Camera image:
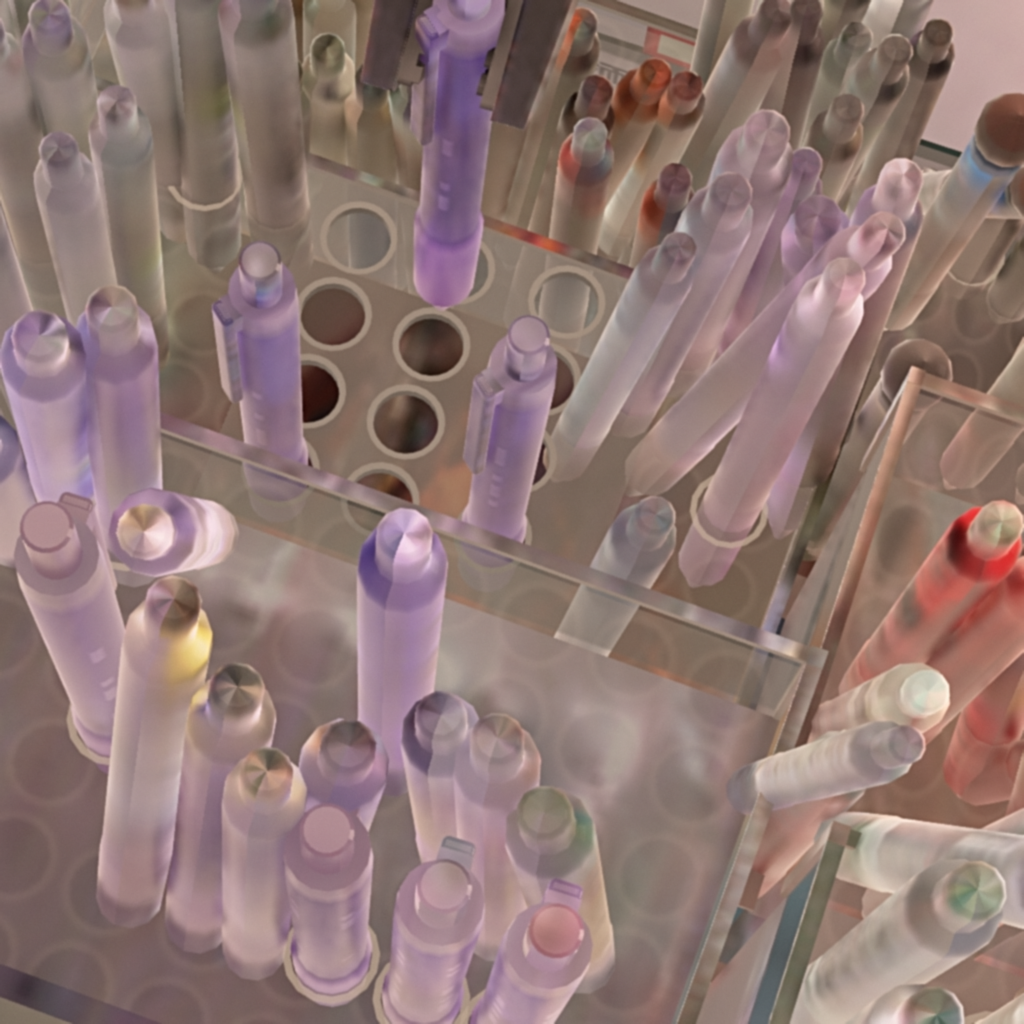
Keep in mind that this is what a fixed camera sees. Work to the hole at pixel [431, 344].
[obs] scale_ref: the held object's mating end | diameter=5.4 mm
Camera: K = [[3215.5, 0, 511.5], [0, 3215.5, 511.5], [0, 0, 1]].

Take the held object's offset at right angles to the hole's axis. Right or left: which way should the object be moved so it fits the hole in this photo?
left

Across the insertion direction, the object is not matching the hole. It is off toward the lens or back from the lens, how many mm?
Back from the lens, 5 mm.

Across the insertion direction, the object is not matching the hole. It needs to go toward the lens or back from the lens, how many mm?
Toward the lens, 5 mm.

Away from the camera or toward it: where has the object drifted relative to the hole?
Away from it
